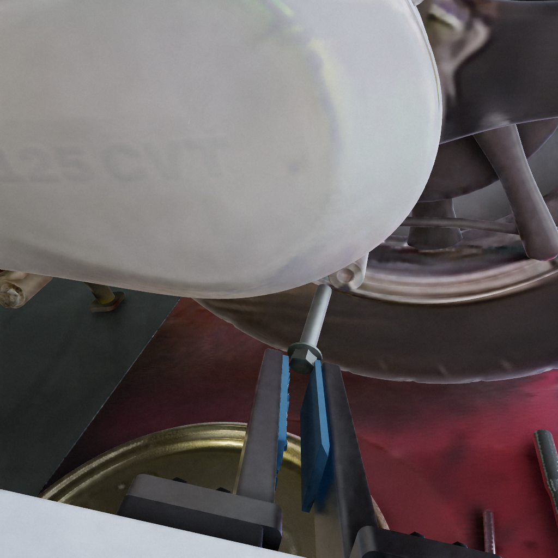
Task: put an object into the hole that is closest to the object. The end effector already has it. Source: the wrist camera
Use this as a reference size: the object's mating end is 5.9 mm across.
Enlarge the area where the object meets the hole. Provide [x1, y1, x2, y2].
[280, 230, 390, 340]
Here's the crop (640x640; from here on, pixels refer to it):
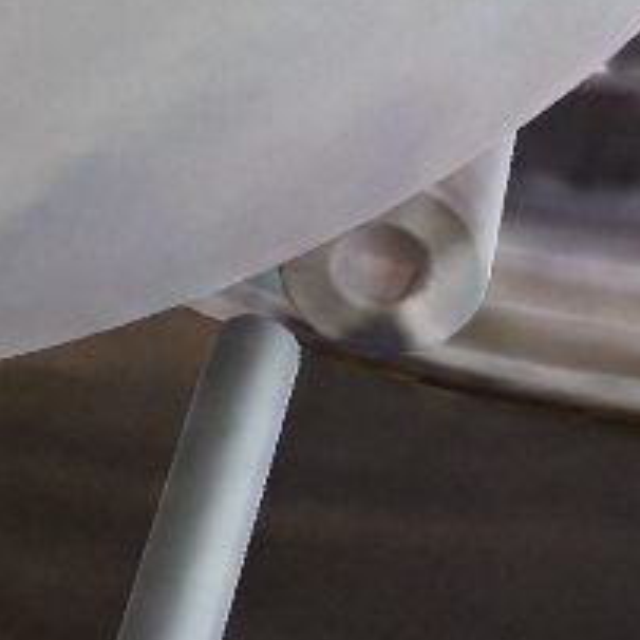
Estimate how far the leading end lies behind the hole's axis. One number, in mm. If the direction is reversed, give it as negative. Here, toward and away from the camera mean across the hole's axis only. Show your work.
Leading end at (257, 343), hole at (381, 267)
Gap along the axis ≈ 16.9 mm
Pushed straight in, it lands at (290, 221)
Its miss has a component of 24.3 px toward the viewer
Scale that way ≈ 12.2 px/mm
Offset = 24.3 / 12.2 = 2.0 mm
So: -2.0
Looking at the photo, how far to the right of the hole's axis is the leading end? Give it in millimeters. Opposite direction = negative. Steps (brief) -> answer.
Leading end at (257, 343), hole at (381, 267)
Gap along the axis ≈ 16.9 mm
Pushed straight in, it lands at (290, 221)
Its miss has a component of 99.7 px to the left
Scale that way ≈ 14.13 px/mm
Offset = 99.7 / 14.13 = 7.1 mm
So: -7.1
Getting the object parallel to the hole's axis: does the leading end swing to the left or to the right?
Left
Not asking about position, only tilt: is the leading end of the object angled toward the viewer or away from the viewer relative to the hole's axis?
Toward
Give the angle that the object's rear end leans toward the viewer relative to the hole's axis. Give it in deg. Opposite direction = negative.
-11
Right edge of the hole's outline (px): (426, 278)
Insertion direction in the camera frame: [0.21, -0.50, 0.84]
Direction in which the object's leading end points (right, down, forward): [0.26, -0.64, 0.72]
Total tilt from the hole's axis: 11°
